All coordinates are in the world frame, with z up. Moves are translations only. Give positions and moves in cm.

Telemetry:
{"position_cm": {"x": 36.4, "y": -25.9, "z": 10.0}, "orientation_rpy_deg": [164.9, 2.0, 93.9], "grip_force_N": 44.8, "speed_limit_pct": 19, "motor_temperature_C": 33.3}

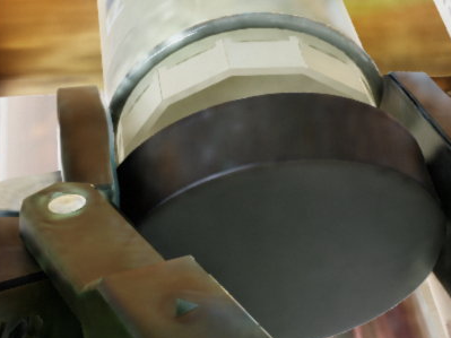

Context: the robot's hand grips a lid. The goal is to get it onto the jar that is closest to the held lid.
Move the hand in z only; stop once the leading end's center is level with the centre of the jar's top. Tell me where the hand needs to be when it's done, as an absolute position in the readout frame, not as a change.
{"x": 36.4, "y": -25.9, "z": 9.0}
